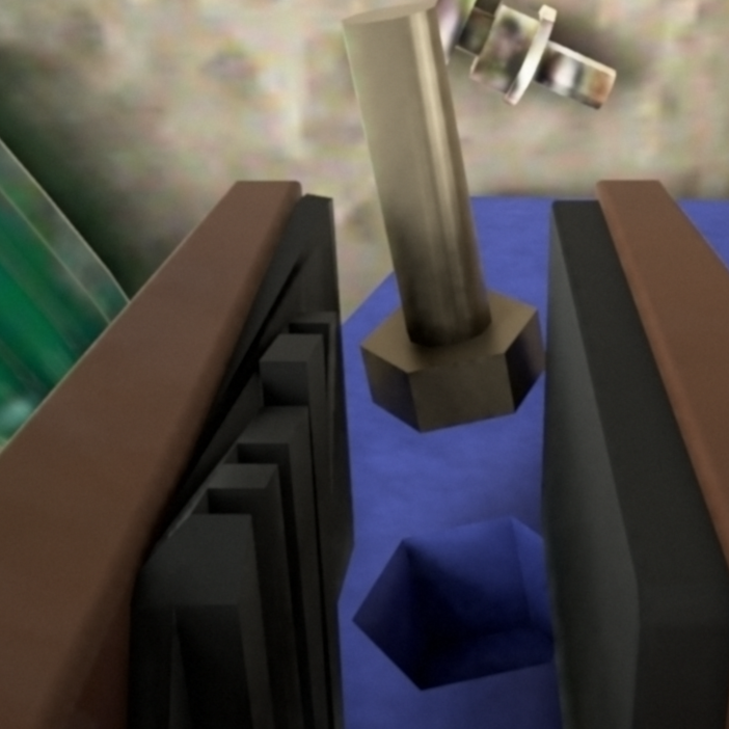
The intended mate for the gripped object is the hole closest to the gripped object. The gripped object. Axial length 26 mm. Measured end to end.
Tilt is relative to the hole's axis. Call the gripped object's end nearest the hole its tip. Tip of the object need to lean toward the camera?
No

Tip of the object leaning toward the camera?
Yes

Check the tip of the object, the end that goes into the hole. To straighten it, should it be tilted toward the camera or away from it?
Away from it

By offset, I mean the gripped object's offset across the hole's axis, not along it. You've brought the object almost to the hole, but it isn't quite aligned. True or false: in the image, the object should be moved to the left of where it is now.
True

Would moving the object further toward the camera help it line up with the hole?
No
